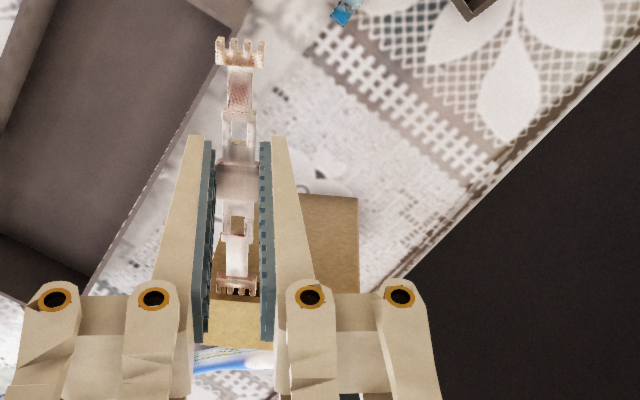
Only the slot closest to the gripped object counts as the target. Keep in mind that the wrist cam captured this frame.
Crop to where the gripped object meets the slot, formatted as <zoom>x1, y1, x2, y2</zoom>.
<zoom>130, 150, 310, 330</zoom>
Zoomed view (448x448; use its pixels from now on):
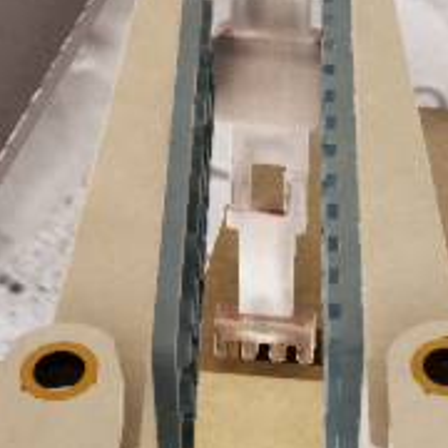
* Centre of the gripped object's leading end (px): (264, 353)
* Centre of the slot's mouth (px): (296, 345)
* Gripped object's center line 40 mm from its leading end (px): (269, 82)
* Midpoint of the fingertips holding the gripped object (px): (267, 54)
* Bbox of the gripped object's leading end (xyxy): [214, 340, 314, 365]
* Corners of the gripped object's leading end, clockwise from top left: (218, 340), (314, 349), (311, 365), (214, 357)
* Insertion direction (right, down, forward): [-0.07, 0.86, 0.51]
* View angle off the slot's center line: 52°
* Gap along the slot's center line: 0.6 mm
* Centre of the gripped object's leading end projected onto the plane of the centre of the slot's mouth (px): (264, 356)
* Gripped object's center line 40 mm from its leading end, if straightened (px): (267, 81)
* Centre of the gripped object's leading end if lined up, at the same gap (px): (296, 341)

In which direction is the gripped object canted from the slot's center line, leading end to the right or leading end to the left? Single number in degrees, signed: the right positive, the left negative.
0

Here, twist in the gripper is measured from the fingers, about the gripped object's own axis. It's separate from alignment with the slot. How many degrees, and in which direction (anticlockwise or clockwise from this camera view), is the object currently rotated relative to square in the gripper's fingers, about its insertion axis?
8°, clockwise

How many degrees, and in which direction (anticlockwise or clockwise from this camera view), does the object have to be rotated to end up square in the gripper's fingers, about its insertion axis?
8°, anticlockwise

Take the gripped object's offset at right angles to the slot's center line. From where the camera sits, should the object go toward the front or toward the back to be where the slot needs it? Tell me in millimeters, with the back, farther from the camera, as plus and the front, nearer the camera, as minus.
+2.4 mm

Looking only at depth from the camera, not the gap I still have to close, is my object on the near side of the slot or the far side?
It's on the near side.

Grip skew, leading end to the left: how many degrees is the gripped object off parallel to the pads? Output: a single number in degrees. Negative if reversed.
1

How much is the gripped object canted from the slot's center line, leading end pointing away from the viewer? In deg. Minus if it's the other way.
0
